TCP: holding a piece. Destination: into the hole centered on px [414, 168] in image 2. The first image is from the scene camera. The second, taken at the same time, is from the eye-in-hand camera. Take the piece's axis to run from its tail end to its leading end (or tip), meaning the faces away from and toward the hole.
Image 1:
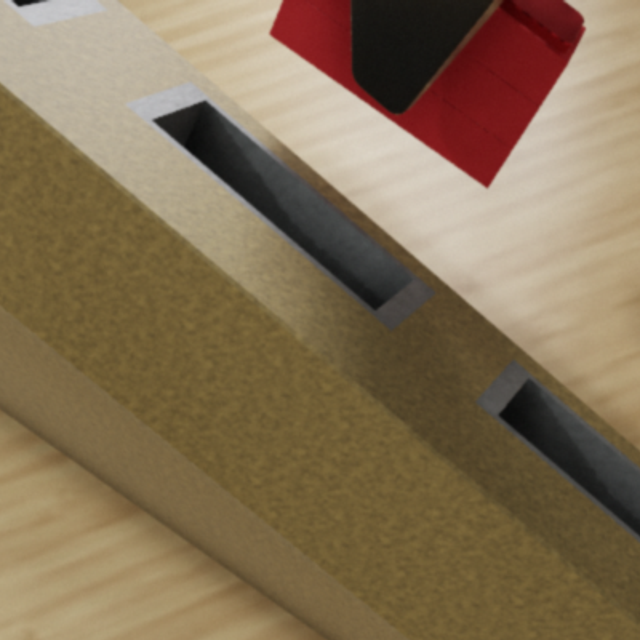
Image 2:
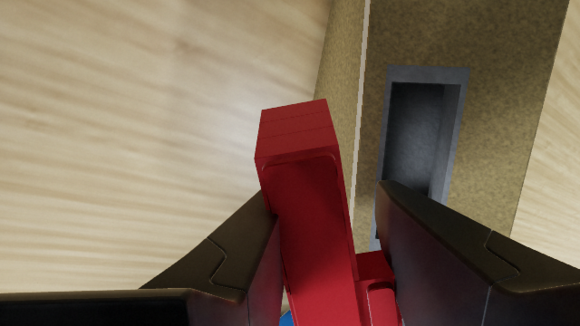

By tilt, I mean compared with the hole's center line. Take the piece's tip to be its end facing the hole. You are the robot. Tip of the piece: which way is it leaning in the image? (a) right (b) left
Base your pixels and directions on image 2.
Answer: b
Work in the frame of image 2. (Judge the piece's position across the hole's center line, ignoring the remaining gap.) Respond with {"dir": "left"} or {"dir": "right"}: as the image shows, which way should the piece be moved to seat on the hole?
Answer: {"dir": "right"}
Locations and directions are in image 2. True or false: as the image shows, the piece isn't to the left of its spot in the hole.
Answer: False
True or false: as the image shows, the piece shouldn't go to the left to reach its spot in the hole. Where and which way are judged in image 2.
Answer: True
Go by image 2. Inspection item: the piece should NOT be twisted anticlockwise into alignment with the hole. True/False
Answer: True
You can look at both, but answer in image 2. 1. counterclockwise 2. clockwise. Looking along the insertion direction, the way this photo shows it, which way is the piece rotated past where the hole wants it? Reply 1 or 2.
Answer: 1
